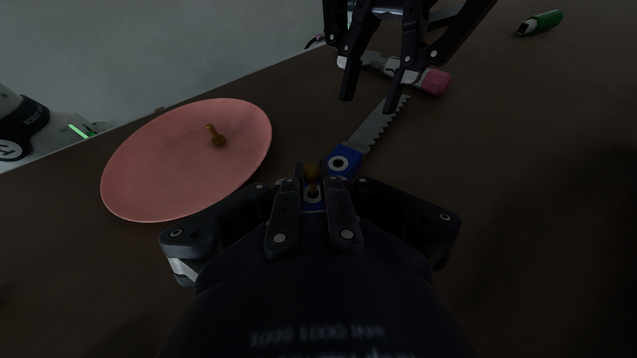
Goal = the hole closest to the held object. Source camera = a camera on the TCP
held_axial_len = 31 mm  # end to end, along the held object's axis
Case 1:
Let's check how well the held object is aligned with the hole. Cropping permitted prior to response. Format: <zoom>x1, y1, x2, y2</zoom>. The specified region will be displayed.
<zoom>270, 140, 370, 240</zoom>
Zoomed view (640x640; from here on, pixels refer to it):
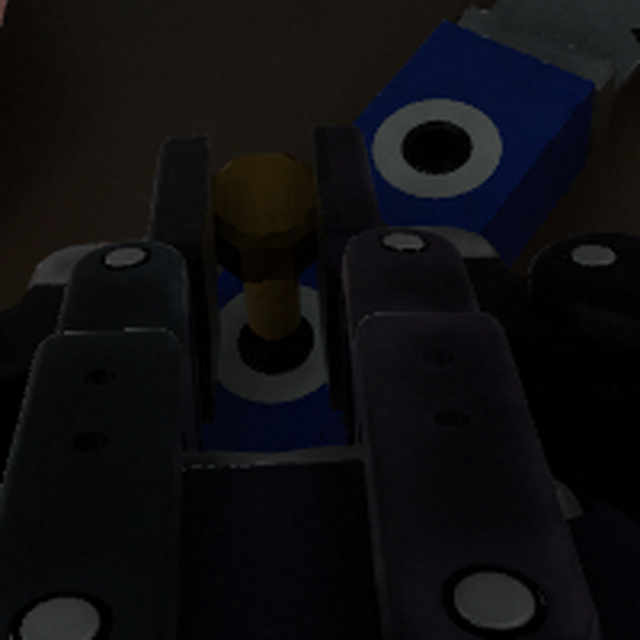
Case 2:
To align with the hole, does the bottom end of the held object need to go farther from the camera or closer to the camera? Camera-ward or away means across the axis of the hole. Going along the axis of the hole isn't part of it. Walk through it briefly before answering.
Bottom at [274, 323], hole at [275, 340]
Gap along the axis ≈ 2.0 mm
Pushed straight in, it lands at [276, 330]
Its miss has a component of 9.8 px farther from the camera
Scale that way ≈ 5.64 px/mm
Offset = 9.8 / 5.64 = 1.7 mm
So: closer
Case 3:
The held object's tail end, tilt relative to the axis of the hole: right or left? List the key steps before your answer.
Bottom at [274, 323]
30 mm back along its center line: [264, 196]
If it were straight, that would be at [246, 201]
The difference has a component of 18.7 px right
At about 7.72 px/mm, that's 18.7 / 7.72 = 2.4 mm
Its tail end leans asin(2.4 / 30) = 5° that way, so its bottom points left
So: right
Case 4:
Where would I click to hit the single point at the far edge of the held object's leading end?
[269, 303]
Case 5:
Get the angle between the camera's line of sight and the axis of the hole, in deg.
32
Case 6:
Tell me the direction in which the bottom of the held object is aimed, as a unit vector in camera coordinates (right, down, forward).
[0.02, 0.60, 0.80]
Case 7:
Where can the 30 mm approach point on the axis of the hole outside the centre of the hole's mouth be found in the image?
[247, 221]
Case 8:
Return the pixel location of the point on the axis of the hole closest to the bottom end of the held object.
[273, 333]
